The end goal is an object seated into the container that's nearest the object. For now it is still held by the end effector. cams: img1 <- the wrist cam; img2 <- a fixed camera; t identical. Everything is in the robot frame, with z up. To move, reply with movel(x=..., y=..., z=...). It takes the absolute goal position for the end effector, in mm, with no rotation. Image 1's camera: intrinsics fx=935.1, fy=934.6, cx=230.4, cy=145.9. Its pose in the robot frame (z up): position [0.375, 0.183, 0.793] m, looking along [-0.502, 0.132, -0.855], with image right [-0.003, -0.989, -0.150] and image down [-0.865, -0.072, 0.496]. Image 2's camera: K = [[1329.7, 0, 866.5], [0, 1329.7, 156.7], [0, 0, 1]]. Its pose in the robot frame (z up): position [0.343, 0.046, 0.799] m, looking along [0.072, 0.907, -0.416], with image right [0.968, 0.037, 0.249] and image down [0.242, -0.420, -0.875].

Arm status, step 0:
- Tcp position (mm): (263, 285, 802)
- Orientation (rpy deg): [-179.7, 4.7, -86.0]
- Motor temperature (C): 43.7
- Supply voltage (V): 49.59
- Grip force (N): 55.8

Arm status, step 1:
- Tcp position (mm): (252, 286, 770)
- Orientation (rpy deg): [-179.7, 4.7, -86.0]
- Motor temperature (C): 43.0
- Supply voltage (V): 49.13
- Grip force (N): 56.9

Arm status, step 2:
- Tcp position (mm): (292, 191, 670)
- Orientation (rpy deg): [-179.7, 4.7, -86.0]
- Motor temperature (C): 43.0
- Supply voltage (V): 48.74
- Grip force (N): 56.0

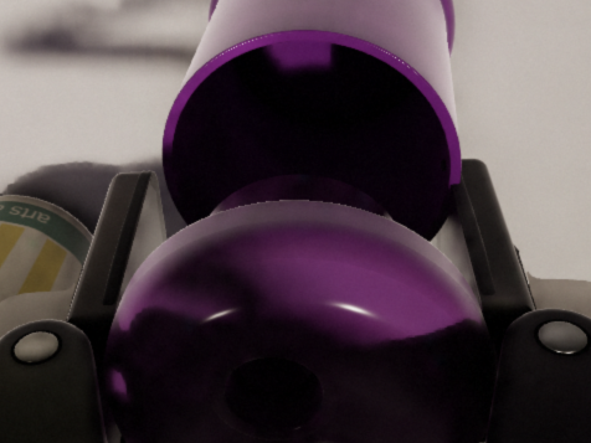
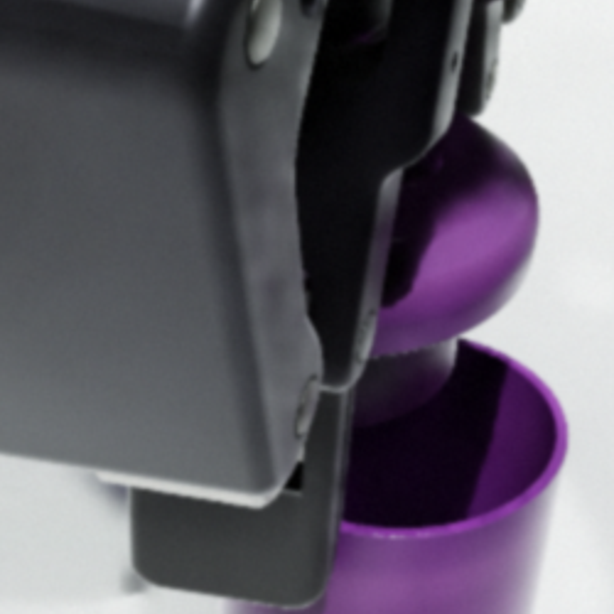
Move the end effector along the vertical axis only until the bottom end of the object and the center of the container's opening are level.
movel(x=292, y=191, z=661)
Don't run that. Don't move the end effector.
movel(x=292, y=191, z=670)
